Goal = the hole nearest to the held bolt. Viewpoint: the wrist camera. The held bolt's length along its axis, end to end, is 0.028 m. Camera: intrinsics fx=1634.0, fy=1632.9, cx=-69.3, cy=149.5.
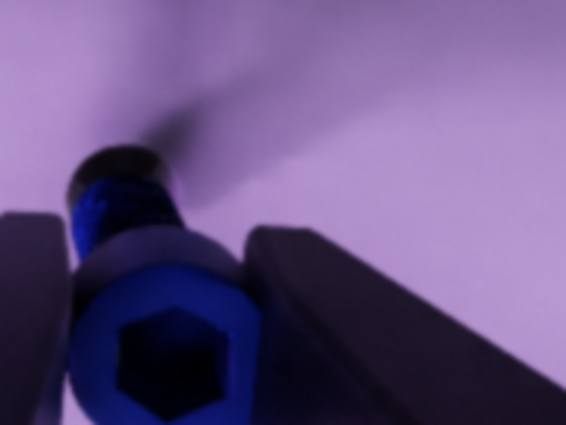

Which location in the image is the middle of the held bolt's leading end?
(123, 221)
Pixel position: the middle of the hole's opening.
(124, 199)
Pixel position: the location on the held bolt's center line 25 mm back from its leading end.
(149, 342)
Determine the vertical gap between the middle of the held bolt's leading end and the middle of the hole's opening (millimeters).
5 mm
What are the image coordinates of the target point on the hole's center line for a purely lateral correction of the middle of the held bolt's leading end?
(129, 221)
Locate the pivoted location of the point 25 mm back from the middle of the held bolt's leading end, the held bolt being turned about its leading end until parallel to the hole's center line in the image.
(155, 361)
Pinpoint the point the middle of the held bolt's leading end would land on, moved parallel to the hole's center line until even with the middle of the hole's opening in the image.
(118, 199)
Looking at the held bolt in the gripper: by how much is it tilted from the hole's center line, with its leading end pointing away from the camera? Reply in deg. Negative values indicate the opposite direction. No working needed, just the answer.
3
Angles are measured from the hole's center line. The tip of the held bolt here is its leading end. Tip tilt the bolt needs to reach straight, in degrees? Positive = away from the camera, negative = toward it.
-3°
